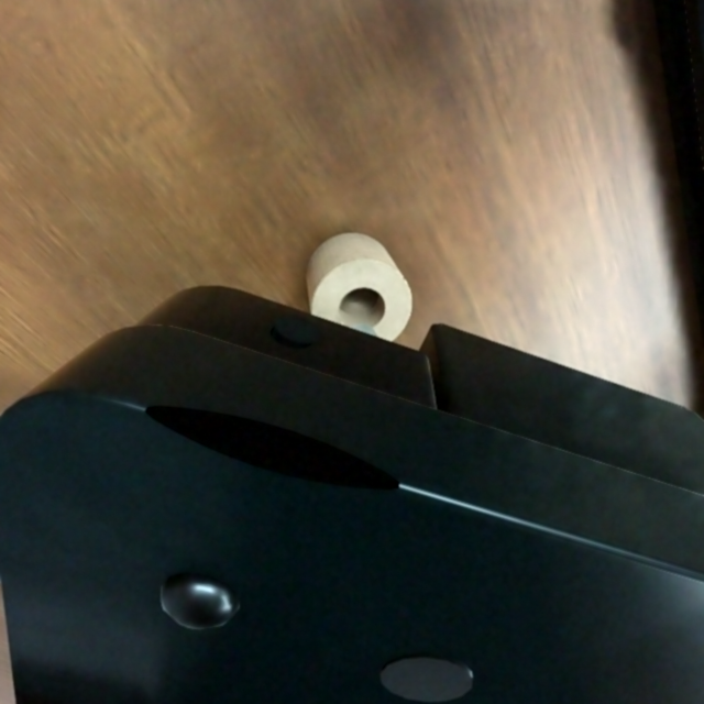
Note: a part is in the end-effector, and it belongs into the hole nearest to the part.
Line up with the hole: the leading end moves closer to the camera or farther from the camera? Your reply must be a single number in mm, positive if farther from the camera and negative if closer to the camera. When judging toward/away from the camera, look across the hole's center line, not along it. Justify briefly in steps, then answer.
Leading end at [358, 339], hole at [362, 309]
Gap along the axis ≈ 7.7 mm
Pushed straight in, it lands at [354, 328]
Its miss has a component of 16.0 px farther from the camera
Scale that way ≈ 2.58 px/mm
Offset = 16.0 / 2.58 = 6.2 mm
Answer: -6.2
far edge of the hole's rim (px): [368, 329]
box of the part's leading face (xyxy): [339, 323, 376, 355]
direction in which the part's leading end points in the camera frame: [-0.23, -0.53, 0.81]
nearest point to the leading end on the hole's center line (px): [365, 319]
